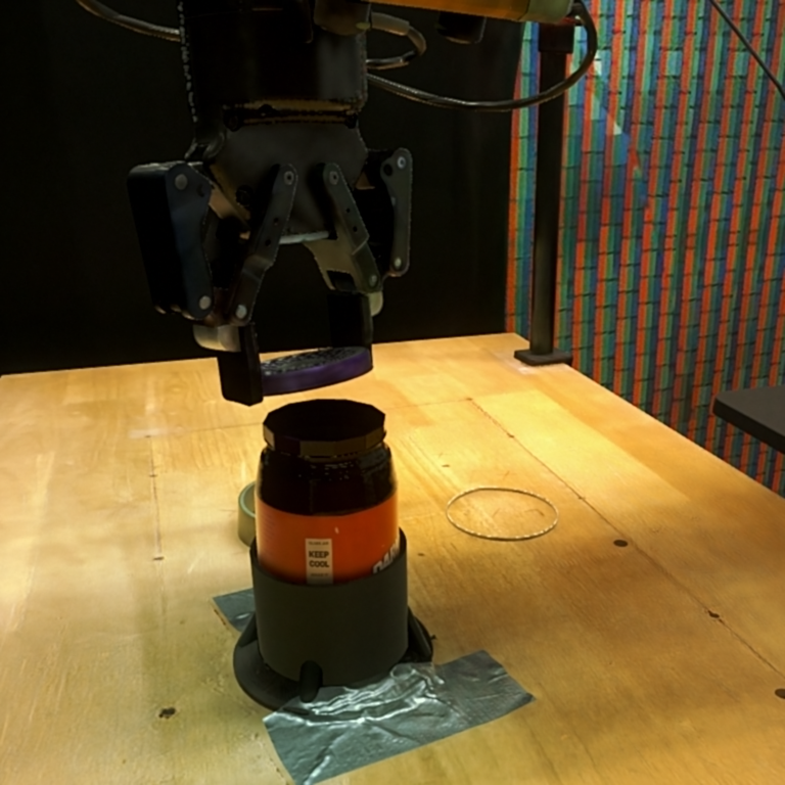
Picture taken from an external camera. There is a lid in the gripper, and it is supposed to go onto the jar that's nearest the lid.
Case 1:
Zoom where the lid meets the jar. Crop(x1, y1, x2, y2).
crop(160, 270, 420, 530)
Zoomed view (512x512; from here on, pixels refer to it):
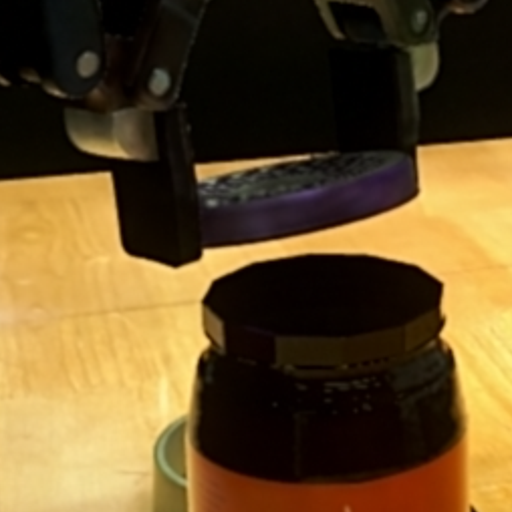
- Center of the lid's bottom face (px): [282, 217]
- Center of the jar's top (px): [324, 292]
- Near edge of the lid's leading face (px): [278, 240]
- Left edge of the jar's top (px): [200, 296]
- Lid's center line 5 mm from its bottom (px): [278, 196]
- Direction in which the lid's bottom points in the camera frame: [0.17, 0.97, 0.18]
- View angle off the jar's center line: 69.4°
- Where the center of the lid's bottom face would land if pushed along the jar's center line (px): [286, 304]
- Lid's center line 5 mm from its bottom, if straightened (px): [281, 197]

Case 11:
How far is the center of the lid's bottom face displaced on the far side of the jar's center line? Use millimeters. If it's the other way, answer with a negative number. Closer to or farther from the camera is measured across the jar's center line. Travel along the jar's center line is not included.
-7

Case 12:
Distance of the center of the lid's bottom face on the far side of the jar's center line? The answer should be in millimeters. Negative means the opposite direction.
-7

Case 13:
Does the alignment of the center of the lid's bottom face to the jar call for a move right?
Yes

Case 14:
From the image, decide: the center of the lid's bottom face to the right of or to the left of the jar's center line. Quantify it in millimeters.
9 mm left

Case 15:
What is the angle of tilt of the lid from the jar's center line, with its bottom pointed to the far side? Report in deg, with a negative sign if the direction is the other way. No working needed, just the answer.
-9.3

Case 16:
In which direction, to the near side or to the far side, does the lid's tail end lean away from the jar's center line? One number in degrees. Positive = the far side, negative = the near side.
9.3

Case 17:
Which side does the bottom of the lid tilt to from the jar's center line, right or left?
Right

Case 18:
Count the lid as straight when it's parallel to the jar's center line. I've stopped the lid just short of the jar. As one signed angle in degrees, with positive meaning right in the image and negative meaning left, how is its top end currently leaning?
-8.5°
